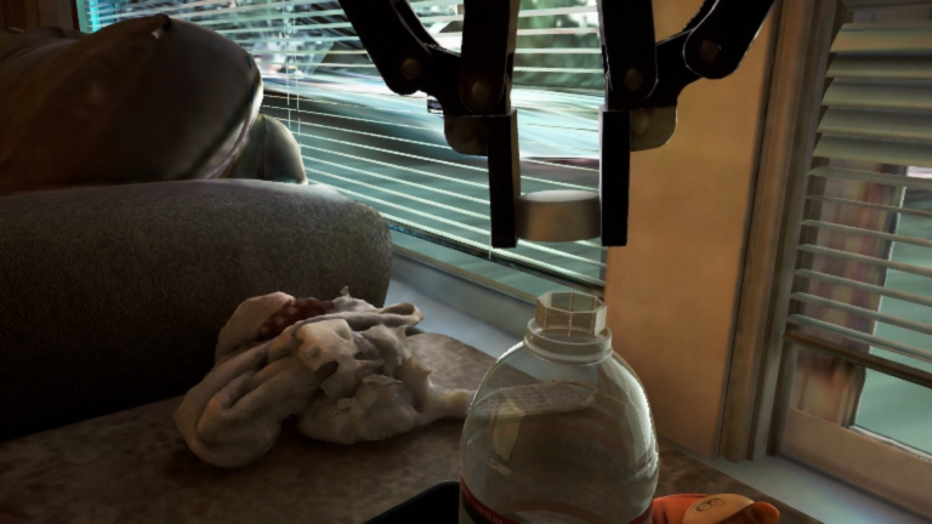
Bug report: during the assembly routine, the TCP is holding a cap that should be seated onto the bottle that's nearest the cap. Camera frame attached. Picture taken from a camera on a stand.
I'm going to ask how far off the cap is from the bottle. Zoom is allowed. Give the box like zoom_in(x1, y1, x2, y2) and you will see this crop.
zoom_in(420, 120, 640, 340)
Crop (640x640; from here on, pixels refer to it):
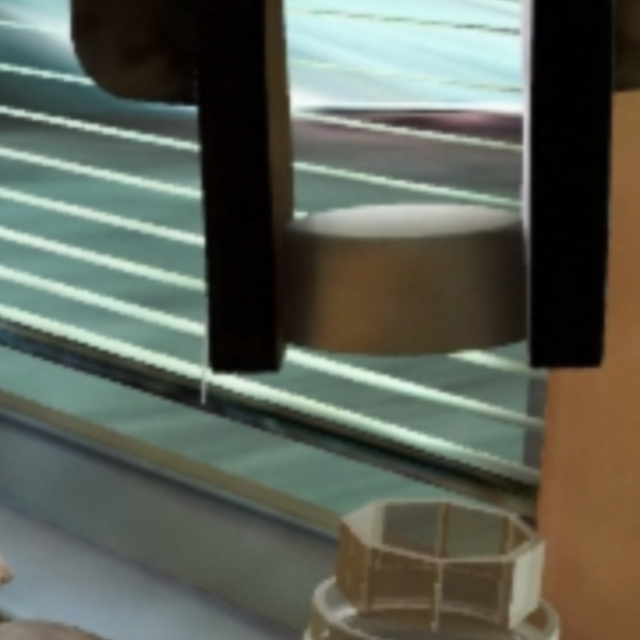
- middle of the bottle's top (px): [442, 529]
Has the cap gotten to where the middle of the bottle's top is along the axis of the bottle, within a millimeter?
no
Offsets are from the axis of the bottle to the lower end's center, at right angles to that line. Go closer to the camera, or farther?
Farther.
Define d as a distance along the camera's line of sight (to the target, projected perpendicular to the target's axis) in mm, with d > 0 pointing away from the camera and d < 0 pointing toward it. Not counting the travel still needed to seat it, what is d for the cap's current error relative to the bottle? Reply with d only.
-7.7
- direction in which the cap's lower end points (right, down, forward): [0.05, 0.97, 0.23]
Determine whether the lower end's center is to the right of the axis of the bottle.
no
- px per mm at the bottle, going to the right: 9.5
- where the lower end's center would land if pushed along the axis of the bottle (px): [389, 548]
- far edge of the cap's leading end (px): [411, 304]
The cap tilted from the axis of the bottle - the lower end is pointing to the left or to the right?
right
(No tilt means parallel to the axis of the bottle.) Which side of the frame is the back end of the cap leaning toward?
Left
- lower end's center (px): [407, 328]
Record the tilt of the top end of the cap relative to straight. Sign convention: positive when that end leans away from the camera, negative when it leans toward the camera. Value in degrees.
2°
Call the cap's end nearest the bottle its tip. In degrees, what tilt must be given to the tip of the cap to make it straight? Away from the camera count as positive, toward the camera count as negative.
+2°
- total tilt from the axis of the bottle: 6°
